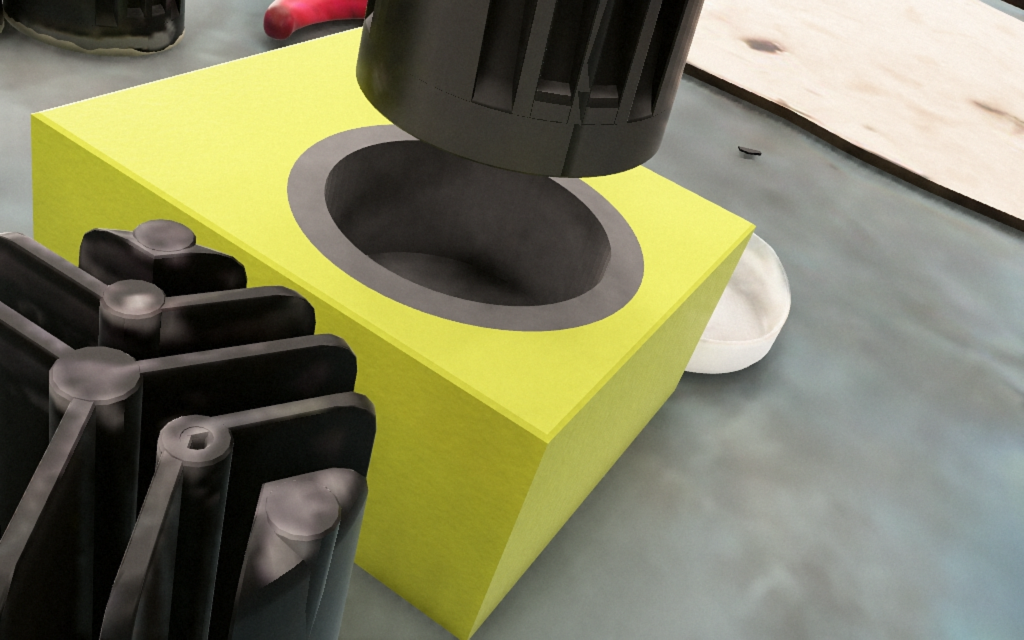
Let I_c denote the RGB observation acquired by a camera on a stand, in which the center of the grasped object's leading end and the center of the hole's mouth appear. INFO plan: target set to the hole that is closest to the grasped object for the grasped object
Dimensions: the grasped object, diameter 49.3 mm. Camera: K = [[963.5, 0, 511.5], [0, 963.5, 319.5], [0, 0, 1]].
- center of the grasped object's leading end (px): (511, 98)
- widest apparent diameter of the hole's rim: 296 px
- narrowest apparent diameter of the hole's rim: 148 px
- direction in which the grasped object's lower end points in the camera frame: [-0.22, 0.78, 0.59]
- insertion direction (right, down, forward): [-0.27, 0.77, 0.58]
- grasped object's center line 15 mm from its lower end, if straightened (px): (538, 7)
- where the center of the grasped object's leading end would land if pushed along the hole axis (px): (477, 216)
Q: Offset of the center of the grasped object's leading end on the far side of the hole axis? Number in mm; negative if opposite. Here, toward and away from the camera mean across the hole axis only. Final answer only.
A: 0.0
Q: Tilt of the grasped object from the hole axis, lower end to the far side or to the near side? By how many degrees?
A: 0 degrees
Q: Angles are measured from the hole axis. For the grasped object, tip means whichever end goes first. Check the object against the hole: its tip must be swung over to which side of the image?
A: Left
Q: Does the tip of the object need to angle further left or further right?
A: Further left
